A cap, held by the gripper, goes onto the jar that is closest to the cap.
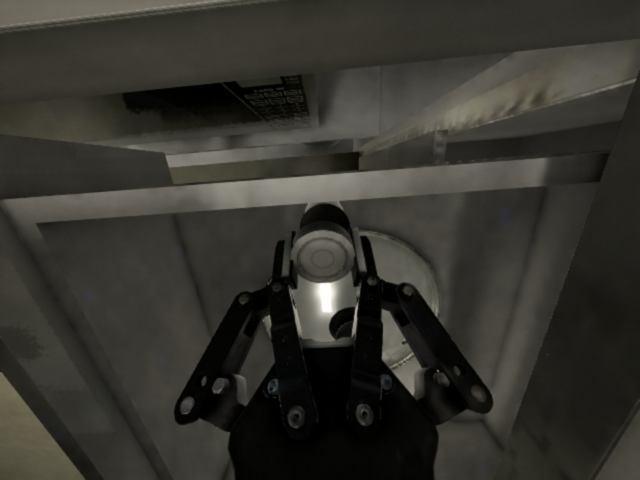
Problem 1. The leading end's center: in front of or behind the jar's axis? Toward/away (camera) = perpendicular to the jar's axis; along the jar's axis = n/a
behind
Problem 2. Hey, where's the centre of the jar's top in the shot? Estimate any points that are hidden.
(325, 228)
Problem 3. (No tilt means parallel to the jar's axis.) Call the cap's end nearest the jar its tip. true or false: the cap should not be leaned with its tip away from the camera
false
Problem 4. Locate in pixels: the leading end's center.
(322, 248)
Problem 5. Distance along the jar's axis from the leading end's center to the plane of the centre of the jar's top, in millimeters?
Can't tell exactly at this size: about 19 to 36 mm. A closer look would help.
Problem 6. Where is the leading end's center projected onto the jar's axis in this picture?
(325, 240)
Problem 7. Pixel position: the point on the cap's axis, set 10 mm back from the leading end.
(322, 256)
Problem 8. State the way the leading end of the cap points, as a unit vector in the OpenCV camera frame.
[0.00, -0.51, 0.86]
